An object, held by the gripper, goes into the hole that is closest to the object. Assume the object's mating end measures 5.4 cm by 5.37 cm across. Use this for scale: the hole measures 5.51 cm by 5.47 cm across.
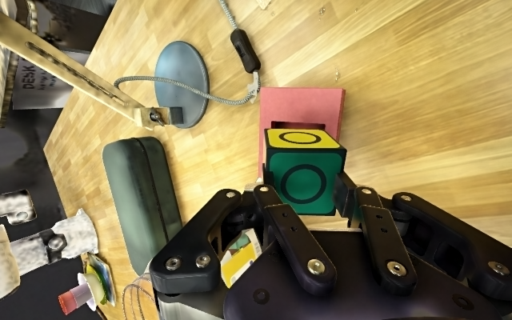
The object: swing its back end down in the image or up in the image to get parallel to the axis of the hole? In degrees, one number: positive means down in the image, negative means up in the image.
-6
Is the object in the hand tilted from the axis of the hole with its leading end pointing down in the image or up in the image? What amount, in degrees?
6 degrees up
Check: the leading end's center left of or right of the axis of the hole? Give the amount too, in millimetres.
0.8 mm right
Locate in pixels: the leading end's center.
[291, 156]
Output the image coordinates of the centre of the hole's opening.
[295, 148]
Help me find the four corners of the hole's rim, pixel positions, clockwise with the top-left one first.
[271, 120], [325, 123], [320, 176], [269, 170]
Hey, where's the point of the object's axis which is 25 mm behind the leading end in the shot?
[296, 167]
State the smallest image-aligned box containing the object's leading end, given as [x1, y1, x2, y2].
[262, 128, 324, 182]
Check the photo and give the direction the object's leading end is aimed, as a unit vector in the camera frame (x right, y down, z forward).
[0.01, -0.37, 0.93]
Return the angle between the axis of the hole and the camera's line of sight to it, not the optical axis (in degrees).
15
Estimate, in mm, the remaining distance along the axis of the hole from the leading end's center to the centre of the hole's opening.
Hard to tell when looking along the axis: probably 21 to 46 mm. A side view would settle it.
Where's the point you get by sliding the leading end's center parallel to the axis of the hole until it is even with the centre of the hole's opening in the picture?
[296, 149]
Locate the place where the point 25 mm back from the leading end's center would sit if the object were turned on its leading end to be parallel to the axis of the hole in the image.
[287, 164]
